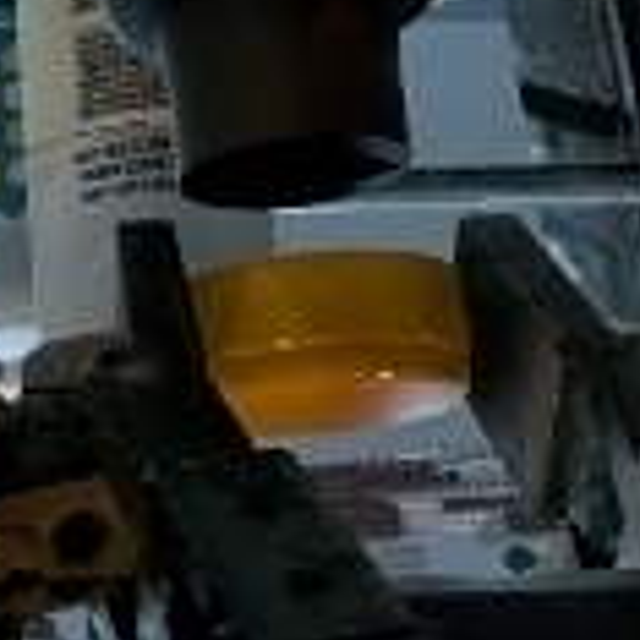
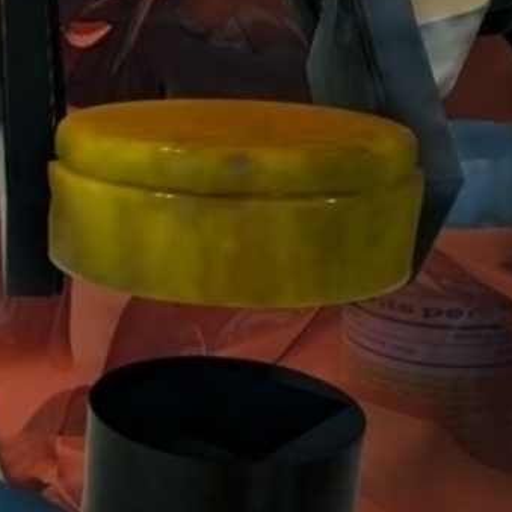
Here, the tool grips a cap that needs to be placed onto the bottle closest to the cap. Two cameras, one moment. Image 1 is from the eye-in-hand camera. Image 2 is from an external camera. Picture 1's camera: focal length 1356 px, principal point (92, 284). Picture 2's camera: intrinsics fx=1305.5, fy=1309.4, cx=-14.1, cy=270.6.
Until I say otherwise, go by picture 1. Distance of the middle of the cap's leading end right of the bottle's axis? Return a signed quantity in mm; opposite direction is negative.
-0.4

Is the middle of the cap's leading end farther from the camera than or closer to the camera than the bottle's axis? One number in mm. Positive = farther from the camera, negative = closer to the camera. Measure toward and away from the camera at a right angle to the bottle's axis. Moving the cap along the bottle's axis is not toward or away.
-2.2

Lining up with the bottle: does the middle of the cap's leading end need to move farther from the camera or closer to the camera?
Farther

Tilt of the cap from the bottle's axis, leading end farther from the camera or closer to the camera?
Farther

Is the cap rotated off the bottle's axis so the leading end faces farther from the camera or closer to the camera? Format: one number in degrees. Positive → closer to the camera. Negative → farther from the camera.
-2
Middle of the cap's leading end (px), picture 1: (304, 296)
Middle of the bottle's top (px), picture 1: (294, 176)
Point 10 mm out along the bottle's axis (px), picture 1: (302, 247)
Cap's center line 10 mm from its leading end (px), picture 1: (312, 371)
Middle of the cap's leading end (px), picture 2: (225, 256)
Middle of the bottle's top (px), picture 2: (225, 404)
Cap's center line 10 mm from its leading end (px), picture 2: (230, 168)
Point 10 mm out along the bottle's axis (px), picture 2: (231, 322)
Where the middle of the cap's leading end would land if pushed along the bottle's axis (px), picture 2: (214, 397)
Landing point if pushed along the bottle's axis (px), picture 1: (290, 171)

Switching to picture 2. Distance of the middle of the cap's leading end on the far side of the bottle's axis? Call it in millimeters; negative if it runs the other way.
+1.8
